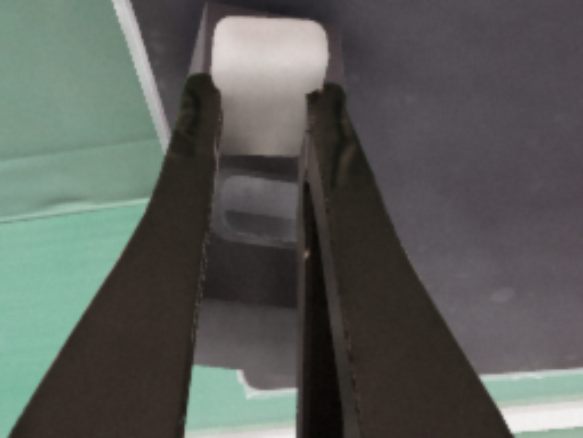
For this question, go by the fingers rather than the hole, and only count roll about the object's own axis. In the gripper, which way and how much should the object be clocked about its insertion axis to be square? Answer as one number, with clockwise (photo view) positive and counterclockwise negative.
3°
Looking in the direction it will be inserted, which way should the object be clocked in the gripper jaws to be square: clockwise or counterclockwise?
Clockwise
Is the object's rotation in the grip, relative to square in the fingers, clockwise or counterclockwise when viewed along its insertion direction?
Counterclockwise
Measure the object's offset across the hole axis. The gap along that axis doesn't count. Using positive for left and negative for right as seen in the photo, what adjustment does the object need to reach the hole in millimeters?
-8 mm
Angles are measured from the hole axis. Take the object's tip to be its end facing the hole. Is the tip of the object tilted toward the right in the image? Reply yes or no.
yes
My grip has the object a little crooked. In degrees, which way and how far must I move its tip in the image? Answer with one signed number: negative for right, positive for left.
8°
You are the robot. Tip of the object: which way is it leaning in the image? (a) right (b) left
a
